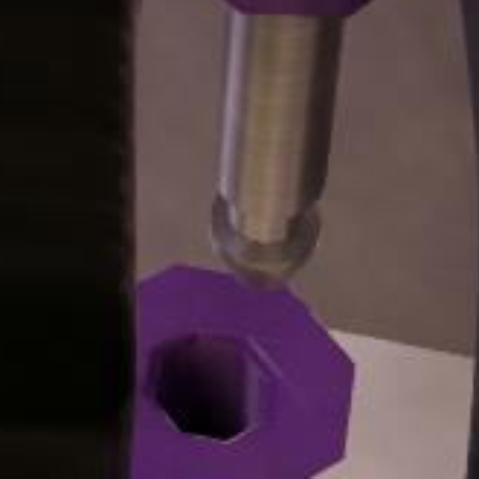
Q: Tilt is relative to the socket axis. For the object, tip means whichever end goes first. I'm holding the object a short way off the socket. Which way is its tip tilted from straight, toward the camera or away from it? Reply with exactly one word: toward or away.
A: away
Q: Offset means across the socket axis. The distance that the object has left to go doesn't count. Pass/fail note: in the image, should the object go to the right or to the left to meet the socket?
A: To the left
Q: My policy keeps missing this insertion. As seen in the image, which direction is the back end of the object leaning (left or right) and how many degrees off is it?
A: Left, 3 degrees
